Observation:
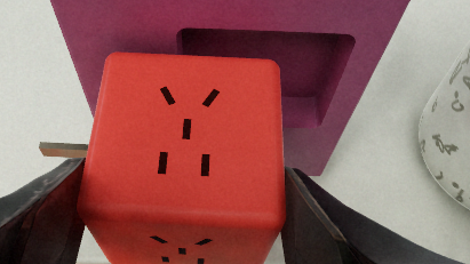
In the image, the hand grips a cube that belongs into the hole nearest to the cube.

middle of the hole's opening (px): (257, 85)
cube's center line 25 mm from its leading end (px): (189, 154)
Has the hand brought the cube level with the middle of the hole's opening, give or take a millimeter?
no
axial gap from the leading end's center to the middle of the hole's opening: 4 mm
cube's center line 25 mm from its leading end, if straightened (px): (189, 153)
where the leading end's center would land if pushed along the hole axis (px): (193, 89)
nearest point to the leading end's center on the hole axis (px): (257, 94)
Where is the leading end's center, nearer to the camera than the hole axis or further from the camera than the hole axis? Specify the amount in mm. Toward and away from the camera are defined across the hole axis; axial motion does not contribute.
4 mm further
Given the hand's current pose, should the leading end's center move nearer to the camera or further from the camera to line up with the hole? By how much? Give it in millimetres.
4 mm nearer
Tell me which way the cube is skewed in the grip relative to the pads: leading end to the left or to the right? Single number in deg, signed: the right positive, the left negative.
2
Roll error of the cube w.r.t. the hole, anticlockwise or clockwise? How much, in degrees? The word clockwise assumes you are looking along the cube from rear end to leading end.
1° clockwise
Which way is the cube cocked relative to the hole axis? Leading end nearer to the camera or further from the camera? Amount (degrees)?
1° nearer
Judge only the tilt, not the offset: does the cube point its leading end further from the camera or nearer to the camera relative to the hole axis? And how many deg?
1° nearer
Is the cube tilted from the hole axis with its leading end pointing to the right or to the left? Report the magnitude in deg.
0°
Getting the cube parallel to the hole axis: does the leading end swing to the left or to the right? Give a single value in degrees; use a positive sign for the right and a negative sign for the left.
0
